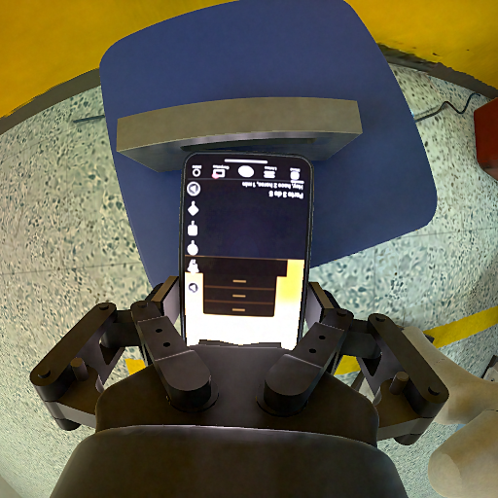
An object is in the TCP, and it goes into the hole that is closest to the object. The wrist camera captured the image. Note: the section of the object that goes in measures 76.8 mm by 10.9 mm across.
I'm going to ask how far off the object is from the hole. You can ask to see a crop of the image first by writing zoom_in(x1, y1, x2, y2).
zoom_in(110, 100, 410, 400)
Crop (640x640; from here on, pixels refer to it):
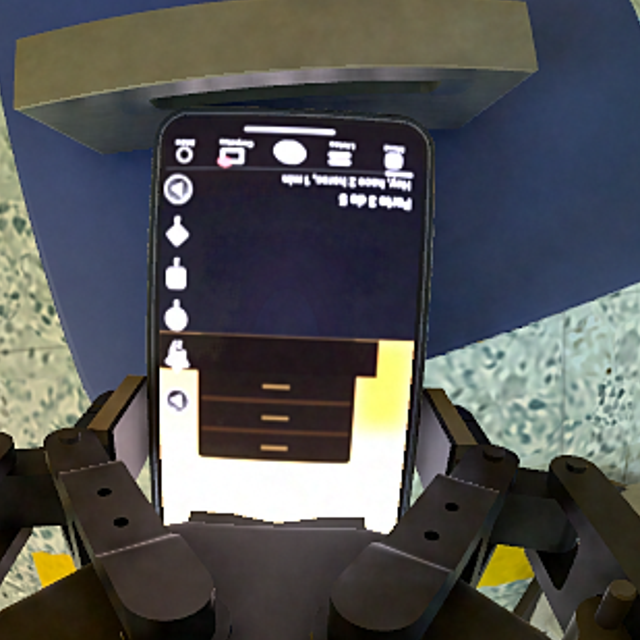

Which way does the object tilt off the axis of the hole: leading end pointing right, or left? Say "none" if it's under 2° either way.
Right

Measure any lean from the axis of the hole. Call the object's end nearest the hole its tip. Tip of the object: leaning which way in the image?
Right

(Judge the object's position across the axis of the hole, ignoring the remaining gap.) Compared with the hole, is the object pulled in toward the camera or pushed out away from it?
Pushed out

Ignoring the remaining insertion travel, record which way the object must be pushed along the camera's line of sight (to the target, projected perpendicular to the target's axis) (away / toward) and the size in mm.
Toward, 6 mm
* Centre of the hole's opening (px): (296, 90)
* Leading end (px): (296, 110)
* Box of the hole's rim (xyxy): [147, 80, 444, 110]
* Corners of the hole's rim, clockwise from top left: (147, 99), (444, 80), (432, 93), (157, 110)
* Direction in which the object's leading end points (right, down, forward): [0.04, -0.99, -0.12]
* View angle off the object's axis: 74°
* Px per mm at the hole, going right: 3.8
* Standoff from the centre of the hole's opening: 4 mm
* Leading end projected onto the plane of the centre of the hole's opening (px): (295, 96)
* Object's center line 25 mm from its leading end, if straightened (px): (302, 200)
